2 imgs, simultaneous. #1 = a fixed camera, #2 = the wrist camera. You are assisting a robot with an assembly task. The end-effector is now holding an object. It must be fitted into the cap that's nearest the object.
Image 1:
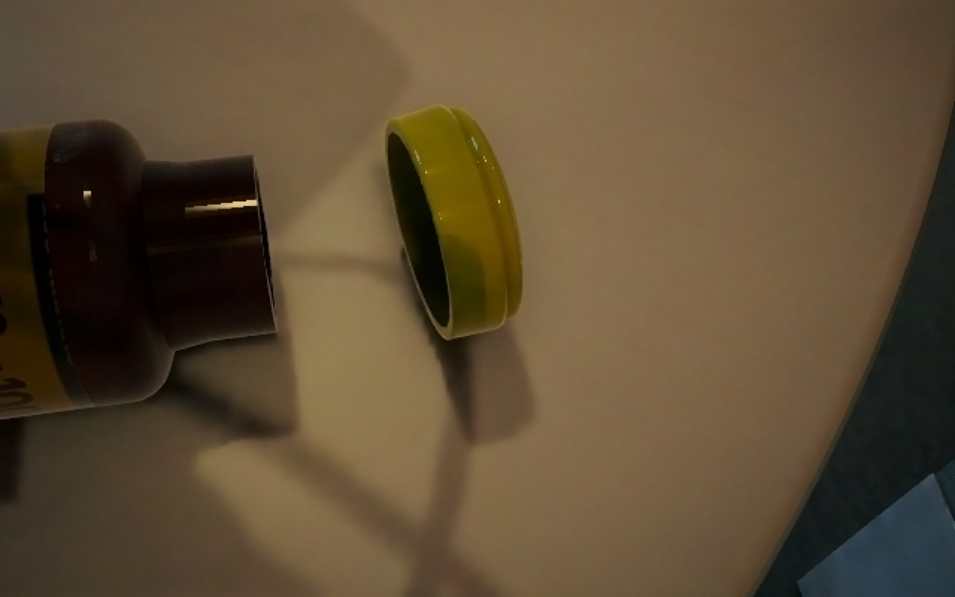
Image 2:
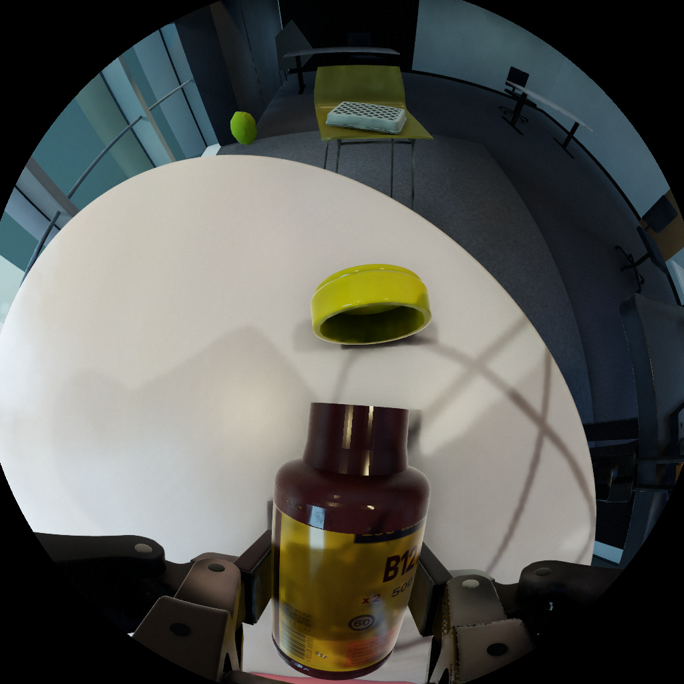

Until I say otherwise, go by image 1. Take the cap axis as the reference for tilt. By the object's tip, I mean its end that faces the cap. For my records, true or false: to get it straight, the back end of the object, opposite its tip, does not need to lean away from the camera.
True

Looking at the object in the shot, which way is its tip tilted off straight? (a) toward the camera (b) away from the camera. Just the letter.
a

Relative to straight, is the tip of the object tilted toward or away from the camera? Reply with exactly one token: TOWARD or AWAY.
TOWARD

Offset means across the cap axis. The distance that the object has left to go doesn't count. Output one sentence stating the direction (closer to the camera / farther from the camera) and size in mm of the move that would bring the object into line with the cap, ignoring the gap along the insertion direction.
Move it 5 mm closer to the camera.

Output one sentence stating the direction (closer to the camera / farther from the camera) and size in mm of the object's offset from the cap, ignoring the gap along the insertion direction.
The object is 5 mm farther from the camera.

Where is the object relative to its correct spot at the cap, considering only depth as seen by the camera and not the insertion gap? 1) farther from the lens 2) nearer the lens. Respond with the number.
1

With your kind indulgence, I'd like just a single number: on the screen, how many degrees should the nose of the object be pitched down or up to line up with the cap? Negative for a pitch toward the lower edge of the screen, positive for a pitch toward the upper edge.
+8°

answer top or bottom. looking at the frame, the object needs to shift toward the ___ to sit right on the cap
bottom
